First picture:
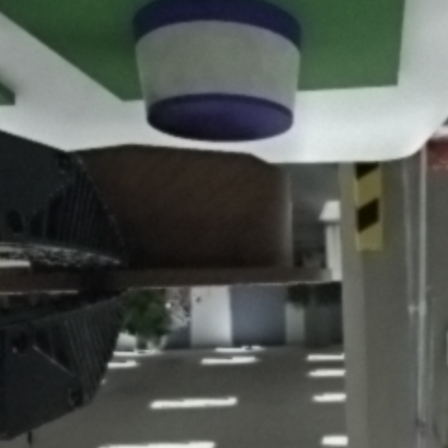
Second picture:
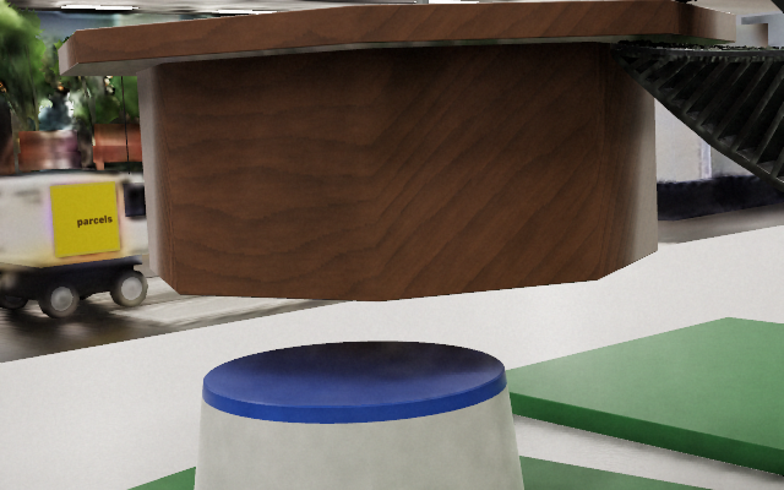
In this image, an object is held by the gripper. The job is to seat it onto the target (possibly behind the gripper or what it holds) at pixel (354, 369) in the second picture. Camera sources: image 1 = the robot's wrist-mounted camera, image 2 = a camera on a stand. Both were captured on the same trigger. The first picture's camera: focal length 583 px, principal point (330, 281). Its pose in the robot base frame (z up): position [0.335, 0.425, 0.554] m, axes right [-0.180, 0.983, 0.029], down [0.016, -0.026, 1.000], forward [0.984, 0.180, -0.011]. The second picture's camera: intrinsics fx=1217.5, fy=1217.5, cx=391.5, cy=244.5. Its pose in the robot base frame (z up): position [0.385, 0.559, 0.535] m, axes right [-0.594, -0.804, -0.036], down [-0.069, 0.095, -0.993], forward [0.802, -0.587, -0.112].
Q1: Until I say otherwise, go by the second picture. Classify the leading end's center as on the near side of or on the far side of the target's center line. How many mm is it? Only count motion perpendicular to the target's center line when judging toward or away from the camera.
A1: 31.1 mm to the far side
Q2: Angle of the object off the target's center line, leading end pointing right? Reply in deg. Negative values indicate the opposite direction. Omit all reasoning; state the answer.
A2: 1
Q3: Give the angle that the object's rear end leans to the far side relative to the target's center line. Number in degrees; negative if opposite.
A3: 0
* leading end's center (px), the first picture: (161, 174)
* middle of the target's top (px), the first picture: (221, 124)
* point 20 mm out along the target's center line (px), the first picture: (222, 172)
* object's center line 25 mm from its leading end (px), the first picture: (163, 231)
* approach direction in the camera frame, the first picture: [-0.03, -1.00, 0.01]
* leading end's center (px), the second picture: (400, 260)
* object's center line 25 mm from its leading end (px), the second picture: (394, 147)
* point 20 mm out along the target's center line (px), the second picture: (350, 268)
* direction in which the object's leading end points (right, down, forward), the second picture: [0.05, 0.99, 0.11]
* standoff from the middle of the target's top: 17.3 mm
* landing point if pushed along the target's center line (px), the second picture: (402, 337)
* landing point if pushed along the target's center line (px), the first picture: (160, 135)
